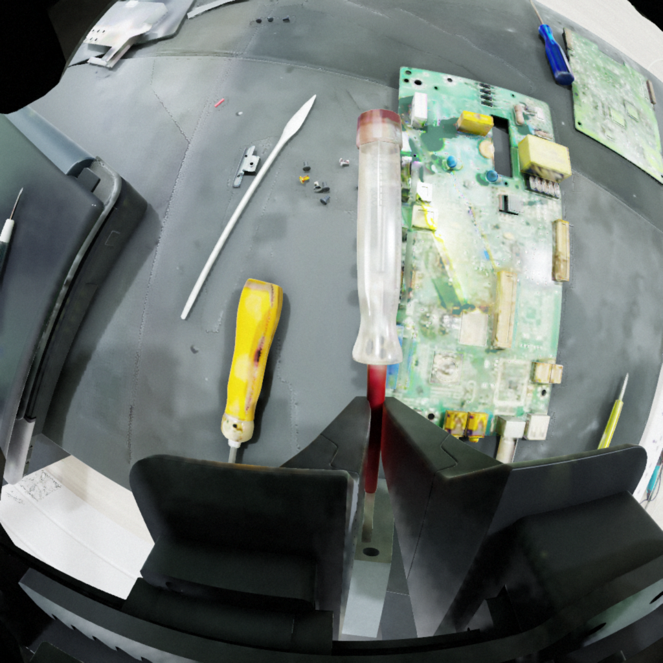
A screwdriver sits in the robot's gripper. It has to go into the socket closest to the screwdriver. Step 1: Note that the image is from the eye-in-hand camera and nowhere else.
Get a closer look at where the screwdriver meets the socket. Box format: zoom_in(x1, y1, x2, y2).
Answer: zoom_in(300, 440, 420, 560)
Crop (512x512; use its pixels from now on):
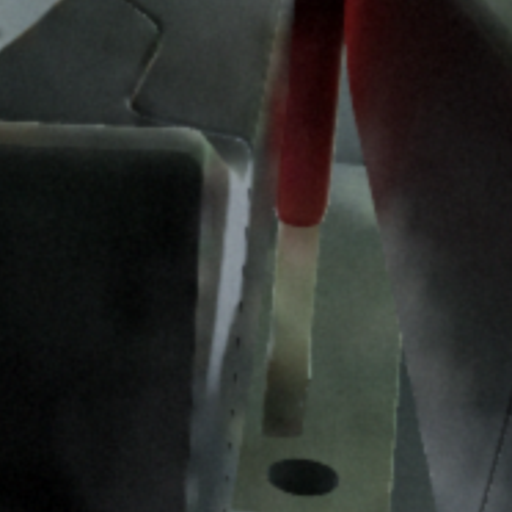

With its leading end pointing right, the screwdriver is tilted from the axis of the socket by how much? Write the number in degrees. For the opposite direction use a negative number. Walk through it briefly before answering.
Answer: Leading end at [281, 435]
30 mm back along its center line: [306, 132]
If it were straight, that would be at [315, 125]
The difference has a component of 7.5 px left
At about 13.02 px/mm, that's 7.5 / 13.02 = 0.6 mm
Its rear end leans asin(0.6 / 30) = 1° that way, so its leading end points right
=> 1

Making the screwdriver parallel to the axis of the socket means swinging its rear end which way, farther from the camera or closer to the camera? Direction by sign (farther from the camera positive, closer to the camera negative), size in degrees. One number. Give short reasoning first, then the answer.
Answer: If it were straight, the screwdriver would be seen about 54° from end-on
It's seen about 52° from end-on
Its rear end leans 54 - 52 = 2° closer to the camera, so its leading end points farther from the camera
=> 2

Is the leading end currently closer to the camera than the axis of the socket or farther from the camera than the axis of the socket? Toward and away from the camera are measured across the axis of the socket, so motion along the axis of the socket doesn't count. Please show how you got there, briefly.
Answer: Leading end at [281, 435], socket at [302, 477]
Gap along the axis ≈ 1.8 mm
Pushed straight in, it lands at [279, 452]
Its miss has a component of 22.2 px farther from the camera
Scale that way ≈ 6.78 px/mm
Offset = 22.2 / 6.78 = 3.3 mm
=> farther

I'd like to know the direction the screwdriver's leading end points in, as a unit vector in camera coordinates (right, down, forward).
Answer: [-0.03, 1.00, 0.05]

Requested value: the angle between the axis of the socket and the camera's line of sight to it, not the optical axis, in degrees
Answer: 53 deg
